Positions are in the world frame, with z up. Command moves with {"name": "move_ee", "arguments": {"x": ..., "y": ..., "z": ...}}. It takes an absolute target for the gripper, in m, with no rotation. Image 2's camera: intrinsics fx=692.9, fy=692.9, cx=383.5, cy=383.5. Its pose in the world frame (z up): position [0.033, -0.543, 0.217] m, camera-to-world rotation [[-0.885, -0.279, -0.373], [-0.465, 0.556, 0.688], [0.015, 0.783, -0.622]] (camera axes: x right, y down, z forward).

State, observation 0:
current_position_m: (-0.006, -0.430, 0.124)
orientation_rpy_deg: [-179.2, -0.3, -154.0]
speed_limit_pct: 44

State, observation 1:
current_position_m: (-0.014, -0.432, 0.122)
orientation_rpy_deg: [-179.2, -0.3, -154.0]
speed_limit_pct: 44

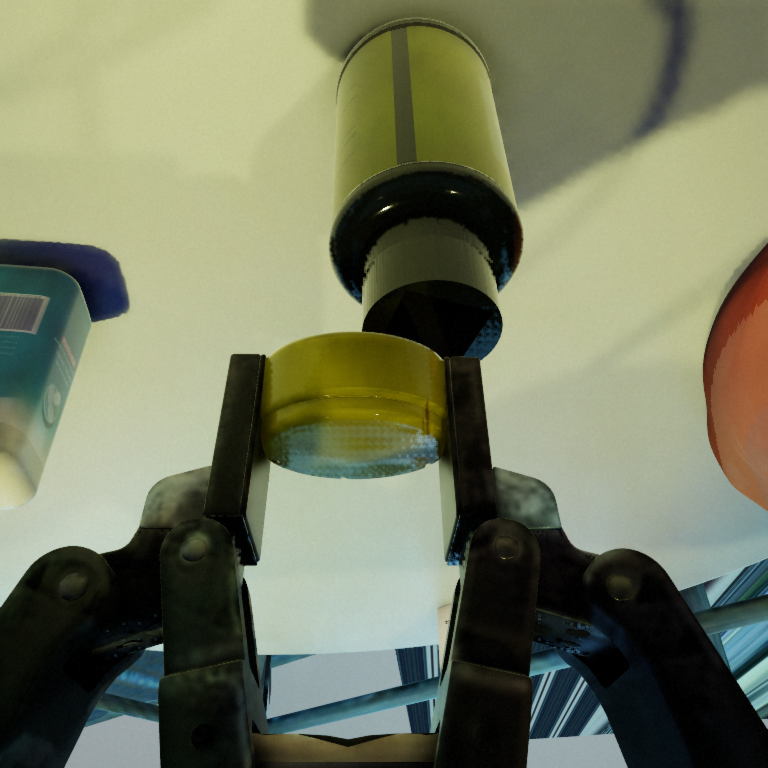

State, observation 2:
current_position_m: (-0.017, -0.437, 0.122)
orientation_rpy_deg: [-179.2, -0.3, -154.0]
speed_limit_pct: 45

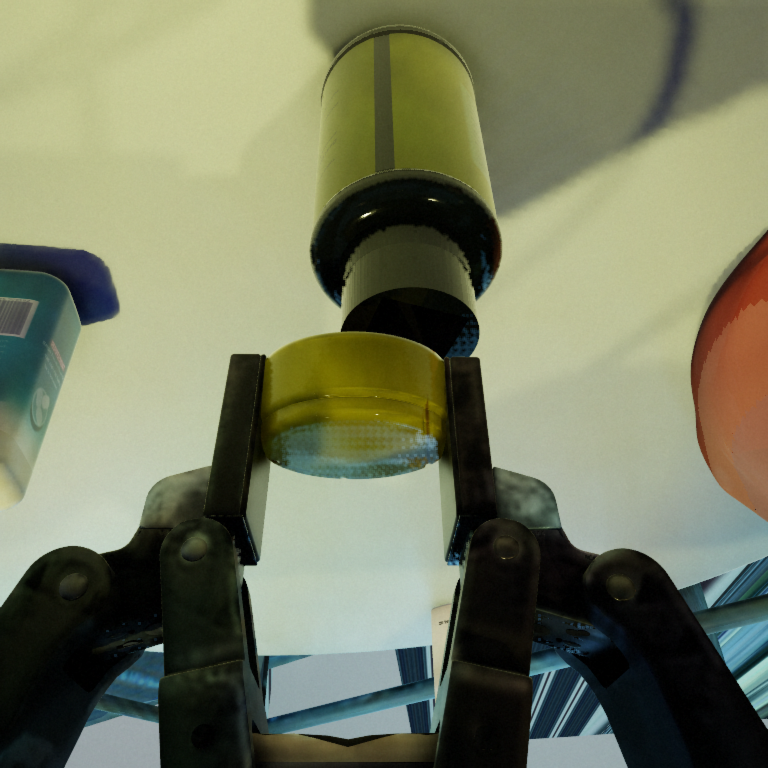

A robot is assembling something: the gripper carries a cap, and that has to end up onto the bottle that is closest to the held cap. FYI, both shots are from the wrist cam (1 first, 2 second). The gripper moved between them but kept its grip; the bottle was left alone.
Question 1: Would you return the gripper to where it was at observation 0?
{"name": "move_ee", "arguments": {"x": -0.006, "y": -0.430, "z": 0.124}}
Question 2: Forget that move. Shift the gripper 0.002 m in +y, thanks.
{"name": "move_ee", "arguments": {"x": -0.017, "y": -0.435, "z": 0.122}}
